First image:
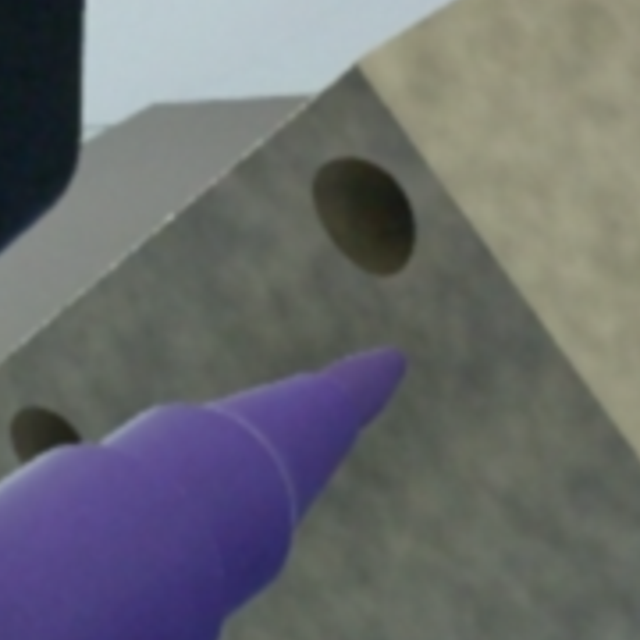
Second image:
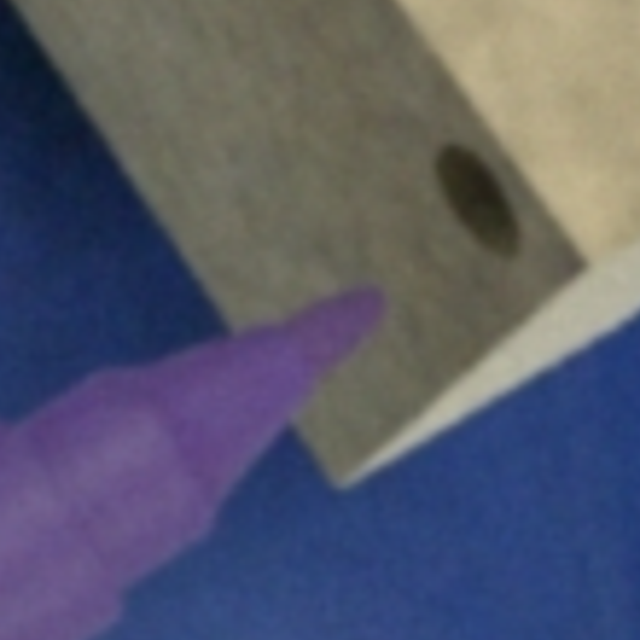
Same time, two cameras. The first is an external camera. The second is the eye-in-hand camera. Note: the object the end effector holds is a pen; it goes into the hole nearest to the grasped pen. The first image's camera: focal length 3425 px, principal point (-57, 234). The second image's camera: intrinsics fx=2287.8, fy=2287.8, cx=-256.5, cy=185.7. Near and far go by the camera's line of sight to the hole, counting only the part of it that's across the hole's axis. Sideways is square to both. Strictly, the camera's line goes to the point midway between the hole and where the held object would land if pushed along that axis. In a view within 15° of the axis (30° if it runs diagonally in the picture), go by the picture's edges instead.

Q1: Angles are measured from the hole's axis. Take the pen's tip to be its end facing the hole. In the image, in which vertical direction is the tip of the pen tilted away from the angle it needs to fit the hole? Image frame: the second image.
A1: Up
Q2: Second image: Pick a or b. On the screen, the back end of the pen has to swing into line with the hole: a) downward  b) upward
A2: b
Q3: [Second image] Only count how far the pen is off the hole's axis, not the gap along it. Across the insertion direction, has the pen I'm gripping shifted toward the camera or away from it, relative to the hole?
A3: It has shifted away from the camera.
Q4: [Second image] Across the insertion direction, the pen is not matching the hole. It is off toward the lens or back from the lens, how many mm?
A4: Back from the lens, 8.7 mm.
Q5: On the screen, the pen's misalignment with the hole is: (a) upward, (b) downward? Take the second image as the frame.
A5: (b) downward
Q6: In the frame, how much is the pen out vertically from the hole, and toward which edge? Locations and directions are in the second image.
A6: 2.1 mm, toward the bottom edge
